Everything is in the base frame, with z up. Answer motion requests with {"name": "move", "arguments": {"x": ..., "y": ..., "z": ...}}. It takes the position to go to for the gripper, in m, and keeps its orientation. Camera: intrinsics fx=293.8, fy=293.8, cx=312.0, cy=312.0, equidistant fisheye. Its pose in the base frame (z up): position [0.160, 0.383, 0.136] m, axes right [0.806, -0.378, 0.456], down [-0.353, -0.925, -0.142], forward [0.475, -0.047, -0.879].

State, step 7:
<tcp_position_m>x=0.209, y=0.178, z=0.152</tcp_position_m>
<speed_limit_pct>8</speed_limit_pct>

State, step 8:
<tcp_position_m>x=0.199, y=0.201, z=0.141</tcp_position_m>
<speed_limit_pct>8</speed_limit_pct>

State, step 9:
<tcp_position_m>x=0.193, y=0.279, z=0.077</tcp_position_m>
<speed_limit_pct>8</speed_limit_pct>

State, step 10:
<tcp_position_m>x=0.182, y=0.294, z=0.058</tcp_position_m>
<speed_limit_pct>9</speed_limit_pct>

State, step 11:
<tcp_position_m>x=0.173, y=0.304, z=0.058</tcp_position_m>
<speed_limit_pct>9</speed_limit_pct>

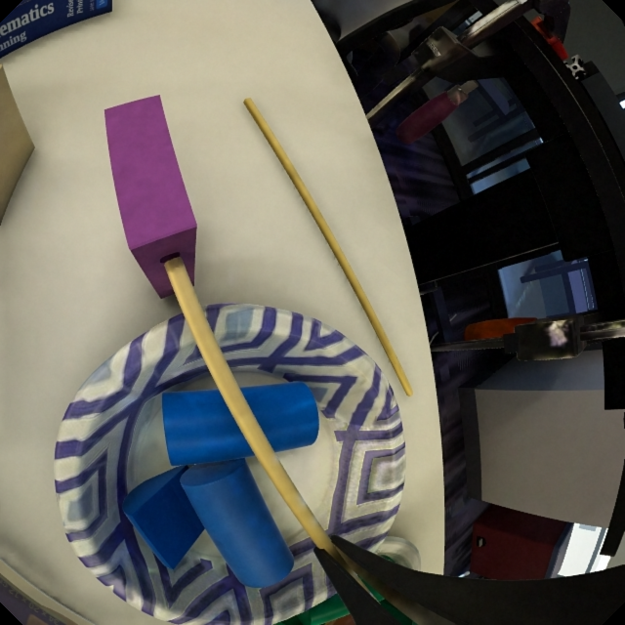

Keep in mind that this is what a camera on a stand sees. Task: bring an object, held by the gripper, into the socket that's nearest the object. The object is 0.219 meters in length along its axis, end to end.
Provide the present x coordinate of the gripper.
0.173 m
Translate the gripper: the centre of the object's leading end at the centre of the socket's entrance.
{"name": "move", "arguments": {"x": 0.173, "y": 0.306, "z": 0.054}}
